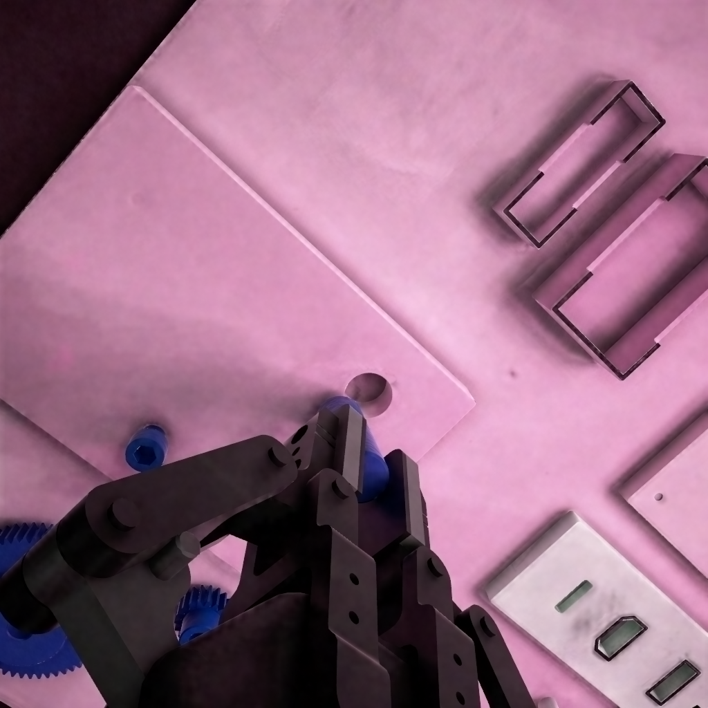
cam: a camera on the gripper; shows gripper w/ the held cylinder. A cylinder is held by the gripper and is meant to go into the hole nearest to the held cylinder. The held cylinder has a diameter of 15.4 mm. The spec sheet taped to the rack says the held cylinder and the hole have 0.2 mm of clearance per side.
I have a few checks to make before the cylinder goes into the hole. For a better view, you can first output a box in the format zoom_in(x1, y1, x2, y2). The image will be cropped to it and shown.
zoom_in(280, 320, 450, 490)
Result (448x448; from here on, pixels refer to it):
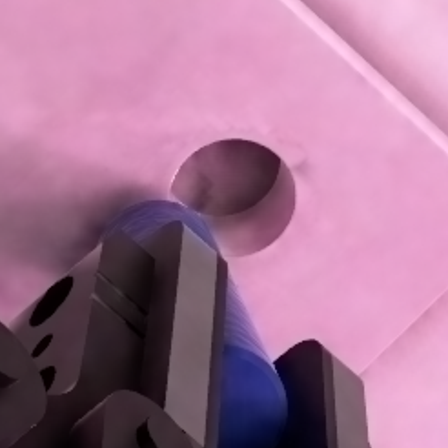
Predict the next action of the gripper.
Tilt the cylinder's rear end 4° left and 2° away from the camera, pivoting on its leading end. Shift the cylinder 0.0112 m right and 0.0035 m towards the camera. Then guide it straight in.
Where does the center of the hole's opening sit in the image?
(232,199)
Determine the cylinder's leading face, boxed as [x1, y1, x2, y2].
[95, 198, 215, 312]
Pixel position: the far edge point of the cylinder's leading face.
(168,310)
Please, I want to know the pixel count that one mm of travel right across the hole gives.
7.8
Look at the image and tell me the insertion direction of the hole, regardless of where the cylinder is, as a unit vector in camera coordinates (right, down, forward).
[-0.09, -0.31, 0.95]
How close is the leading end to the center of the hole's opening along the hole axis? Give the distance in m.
0.0041 m
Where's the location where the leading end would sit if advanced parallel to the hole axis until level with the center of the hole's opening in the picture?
(153,243)
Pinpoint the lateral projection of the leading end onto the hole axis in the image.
(235,211)
